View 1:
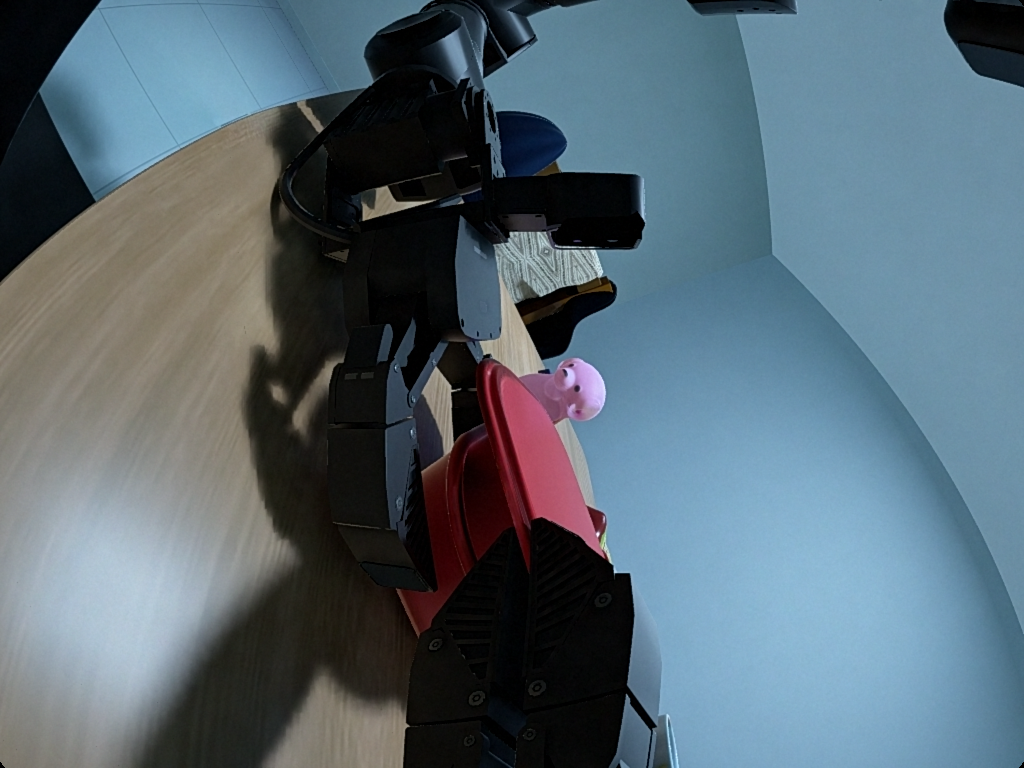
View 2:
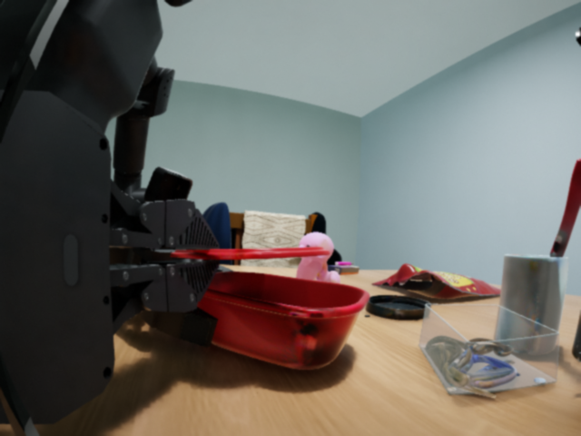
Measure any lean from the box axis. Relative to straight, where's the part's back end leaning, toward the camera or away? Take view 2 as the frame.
It's leaning away from the camera.
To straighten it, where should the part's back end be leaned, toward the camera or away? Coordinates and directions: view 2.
It should be leaned toward the camera.
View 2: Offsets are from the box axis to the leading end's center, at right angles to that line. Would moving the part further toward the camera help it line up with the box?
Yes
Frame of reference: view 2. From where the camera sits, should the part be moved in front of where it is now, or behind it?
in front
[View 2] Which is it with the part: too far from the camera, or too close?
Too far from the camera, 6.7 mm.
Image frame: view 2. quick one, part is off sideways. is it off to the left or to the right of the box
to the left
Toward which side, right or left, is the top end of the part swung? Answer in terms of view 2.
left
